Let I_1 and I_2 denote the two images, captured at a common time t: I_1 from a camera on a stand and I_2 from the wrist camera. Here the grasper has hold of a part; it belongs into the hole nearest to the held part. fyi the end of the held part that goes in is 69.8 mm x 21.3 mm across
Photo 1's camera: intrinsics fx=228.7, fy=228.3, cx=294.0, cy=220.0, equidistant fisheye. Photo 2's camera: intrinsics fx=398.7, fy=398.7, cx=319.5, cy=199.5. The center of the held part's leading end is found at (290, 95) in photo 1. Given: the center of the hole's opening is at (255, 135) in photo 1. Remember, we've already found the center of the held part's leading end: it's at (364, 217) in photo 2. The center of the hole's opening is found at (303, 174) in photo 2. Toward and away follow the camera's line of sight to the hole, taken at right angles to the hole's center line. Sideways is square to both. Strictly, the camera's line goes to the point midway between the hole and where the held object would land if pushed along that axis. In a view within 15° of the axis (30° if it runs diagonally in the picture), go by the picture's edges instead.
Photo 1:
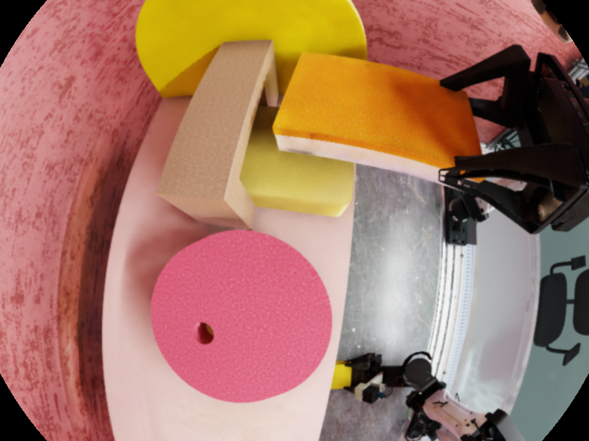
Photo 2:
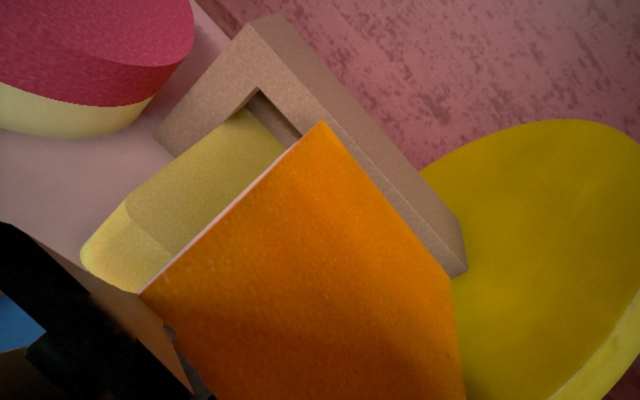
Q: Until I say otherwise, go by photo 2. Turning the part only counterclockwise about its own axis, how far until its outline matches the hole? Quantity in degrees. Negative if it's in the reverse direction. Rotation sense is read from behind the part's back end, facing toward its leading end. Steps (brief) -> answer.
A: Across its leading end, its midline runs from (298, 138) to (425, 290)
Matched to the hole, that would run from (297, 140) to (426, 289)
So it's rolled about 1° clockwise
So: 1
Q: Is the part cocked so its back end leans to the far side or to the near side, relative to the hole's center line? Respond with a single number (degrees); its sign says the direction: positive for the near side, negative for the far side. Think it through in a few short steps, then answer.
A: If it were straight, the part would be seen about 32° from end-on
It's seen about 26° from end-on
Its back end leans 32 - 26 = 6° to the near side, so its leading end points to the far side
So: 6
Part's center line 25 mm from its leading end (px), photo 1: (332, 100)
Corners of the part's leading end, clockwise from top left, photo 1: (301, 51), (303, 74), (277, 150), (272, 127)
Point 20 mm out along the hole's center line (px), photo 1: (287, 137)
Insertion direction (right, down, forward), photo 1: [-0.99, -0.11, 0.04]
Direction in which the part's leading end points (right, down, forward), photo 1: [-0.97, -0.20, 0.12]
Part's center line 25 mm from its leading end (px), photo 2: (353, 255)
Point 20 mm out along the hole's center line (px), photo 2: (290, 199)
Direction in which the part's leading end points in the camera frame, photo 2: [0.22, -0.39, 0.90]
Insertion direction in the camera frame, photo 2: [0.19, -0.49, 0.85]
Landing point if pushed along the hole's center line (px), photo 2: (369, 191)
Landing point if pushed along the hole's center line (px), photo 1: (258, 93)
